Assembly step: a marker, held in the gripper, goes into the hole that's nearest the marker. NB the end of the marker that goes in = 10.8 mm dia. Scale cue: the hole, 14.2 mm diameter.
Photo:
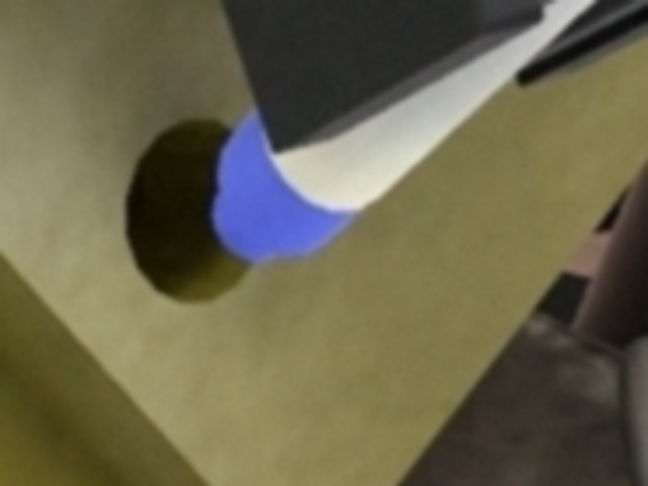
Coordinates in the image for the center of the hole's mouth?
[198, 213]
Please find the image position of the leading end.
[249, 220]
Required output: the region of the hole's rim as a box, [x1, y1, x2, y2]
[125, 119, 266, 303]
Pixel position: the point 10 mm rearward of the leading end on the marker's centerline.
[308, 159]
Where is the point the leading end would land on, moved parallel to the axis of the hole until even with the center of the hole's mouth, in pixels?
[198, 213]
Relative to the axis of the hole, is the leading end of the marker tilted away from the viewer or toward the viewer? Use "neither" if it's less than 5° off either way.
away
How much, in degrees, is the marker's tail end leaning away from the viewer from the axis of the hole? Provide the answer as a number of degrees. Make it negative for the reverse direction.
-11
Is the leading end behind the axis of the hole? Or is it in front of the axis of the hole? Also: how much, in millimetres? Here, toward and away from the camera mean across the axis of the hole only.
0 mm
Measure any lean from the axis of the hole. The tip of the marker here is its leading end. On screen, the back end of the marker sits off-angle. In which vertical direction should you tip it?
Down
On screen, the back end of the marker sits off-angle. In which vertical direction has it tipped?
Up
